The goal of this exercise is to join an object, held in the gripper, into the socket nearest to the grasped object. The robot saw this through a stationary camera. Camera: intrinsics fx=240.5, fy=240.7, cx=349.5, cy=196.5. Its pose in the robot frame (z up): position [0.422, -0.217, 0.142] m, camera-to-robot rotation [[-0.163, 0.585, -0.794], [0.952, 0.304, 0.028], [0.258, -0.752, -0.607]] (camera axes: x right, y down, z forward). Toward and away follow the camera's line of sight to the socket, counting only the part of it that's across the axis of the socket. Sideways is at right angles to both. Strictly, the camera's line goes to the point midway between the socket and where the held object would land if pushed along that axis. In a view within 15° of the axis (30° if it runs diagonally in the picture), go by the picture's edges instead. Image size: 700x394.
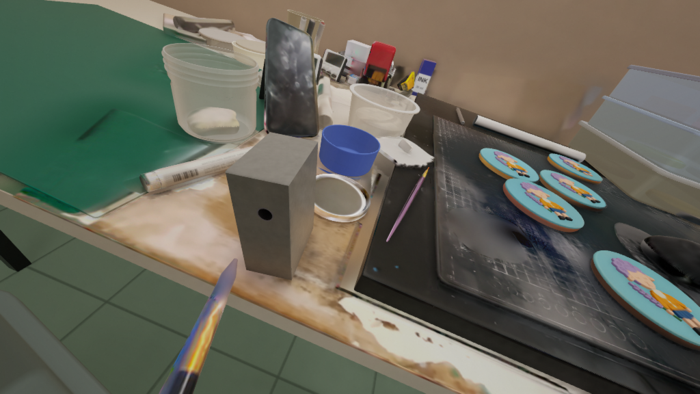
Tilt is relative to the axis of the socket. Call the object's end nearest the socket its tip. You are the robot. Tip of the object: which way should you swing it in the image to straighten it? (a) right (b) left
a
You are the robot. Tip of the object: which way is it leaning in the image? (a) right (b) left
b
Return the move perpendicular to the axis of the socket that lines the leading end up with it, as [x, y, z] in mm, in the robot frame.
[0.0, 2.2, 7.4]
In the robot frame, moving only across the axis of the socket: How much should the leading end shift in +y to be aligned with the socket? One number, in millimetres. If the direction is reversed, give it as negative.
2.2
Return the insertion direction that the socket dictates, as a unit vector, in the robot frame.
[-1.00, 0.00, 0.00]
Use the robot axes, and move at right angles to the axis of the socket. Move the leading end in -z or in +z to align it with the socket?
+z
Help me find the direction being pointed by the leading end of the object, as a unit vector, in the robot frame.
[-0.97, -0.20, -0.11]
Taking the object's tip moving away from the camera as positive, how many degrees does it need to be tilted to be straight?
-10°
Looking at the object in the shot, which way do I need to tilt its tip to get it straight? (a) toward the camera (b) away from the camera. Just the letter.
a
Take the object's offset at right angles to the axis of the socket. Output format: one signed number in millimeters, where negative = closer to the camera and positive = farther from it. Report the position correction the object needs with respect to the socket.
-7.7
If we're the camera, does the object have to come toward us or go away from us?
toward us
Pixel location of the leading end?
(235, 259)
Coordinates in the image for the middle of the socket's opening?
(265, 214)
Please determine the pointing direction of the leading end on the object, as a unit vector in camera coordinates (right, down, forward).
[-0.06, -0.55, 0.83]
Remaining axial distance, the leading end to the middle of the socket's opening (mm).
28.0 mm
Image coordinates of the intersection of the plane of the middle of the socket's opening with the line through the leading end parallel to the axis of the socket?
(261, 222)
